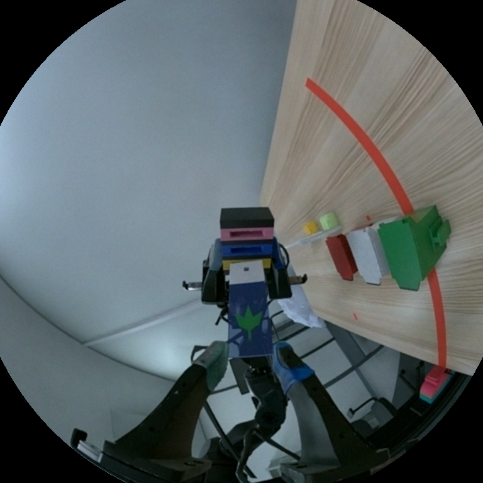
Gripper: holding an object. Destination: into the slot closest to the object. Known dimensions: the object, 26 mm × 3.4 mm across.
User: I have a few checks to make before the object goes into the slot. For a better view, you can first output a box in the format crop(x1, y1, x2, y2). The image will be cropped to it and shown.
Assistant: crop(160, 220, 320, 380)
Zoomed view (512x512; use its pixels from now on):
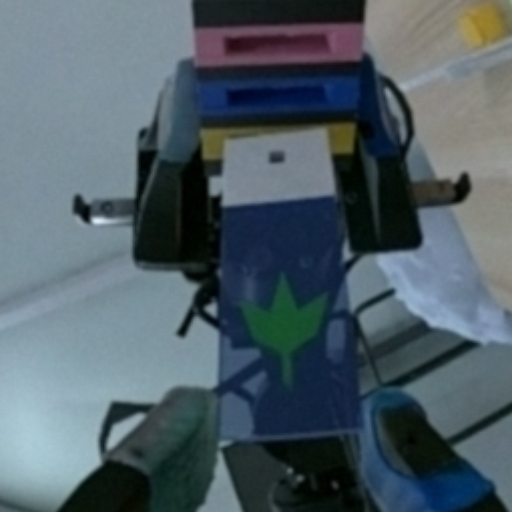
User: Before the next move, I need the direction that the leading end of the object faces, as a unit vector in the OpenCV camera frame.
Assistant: [-0.02, -0.61, 0.79]
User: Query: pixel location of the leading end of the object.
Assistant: (276, 137)
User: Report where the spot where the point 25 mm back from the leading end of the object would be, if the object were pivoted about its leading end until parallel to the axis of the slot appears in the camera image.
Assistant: (284, 208)
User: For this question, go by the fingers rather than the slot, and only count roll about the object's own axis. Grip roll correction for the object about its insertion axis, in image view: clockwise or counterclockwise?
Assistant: clockwise
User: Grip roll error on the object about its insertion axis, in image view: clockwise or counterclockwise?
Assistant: counterclockwise
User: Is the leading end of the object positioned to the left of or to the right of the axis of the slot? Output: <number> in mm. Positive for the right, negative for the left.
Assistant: -2
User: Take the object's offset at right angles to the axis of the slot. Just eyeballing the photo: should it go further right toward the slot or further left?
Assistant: It should go further right.
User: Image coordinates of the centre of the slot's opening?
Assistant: (279, 95)
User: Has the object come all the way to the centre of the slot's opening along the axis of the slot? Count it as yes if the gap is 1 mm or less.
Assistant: No
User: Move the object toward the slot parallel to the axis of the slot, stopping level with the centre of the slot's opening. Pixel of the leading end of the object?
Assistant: (272, 104)
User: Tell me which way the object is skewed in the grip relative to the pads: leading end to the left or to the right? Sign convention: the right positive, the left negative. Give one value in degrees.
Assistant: -3.5
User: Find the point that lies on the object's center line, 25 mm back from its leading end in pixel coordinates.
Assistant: (280, 215)
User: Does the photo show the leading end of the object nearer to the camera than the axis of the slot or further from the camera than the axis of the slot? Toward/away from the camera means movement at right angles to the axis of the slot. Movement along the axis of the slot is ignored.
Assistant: Further
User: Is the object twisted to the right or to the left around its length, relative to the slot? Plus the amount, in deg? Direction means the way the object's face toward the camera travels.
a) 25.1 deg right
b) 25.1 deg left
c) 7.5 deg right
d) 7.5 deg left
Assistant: d
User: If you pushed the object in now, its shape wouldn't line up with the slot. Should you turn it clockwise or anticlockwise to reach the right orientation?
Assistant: Turn it clockwise.
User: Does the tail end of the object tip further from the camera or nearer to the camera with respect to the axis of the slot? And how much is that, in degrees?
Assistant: Further, 5.1 deg
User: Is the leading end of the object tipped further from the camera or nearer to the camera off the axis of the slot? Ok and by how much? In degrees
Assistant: Nearer, 5.1 deg
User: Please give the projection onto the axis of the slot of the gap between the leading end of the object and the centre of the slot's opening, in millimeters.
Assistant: 15 mm
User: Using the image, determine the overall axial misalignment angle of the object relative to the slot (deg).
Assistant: 5.7 deg
